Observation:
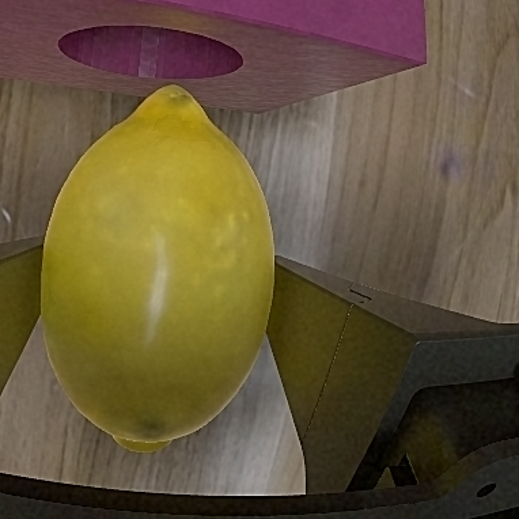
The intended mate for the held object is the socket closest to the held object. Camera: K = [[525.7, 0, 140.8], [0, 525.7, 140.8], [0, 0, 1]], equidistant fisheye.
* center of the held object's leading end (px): (173, 84)
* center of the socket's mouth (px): (150, 56)
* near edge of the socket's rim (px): (150, 26)
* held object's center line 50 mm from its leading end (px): (156, 285)
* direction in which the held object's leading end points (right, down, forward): [0.08, -1.00, -0.04]
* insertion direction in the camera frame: [0.10, -0.99, 0.11]
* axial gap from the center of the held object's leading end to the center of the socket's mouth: 6 mm
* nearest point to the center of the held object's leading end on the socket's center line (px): (147, 79)
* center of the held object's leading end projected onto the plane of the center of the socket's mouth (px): (175, 61)
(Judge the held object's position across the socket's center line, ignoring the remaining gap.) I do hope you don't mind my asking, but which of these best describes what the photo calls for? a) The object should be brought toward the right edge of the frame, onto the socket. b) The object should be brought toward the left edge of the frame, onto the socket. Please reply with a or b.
b
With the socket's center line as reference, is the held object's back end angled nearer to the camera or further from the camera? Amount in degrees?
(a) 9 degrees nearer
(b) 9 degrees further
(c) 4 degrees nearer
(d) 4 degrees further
b
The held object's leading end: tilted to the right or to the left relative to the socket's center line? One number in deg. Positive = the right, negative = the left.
-1
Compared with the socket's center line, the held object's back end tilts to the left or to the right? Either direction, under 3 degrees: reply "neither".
neither
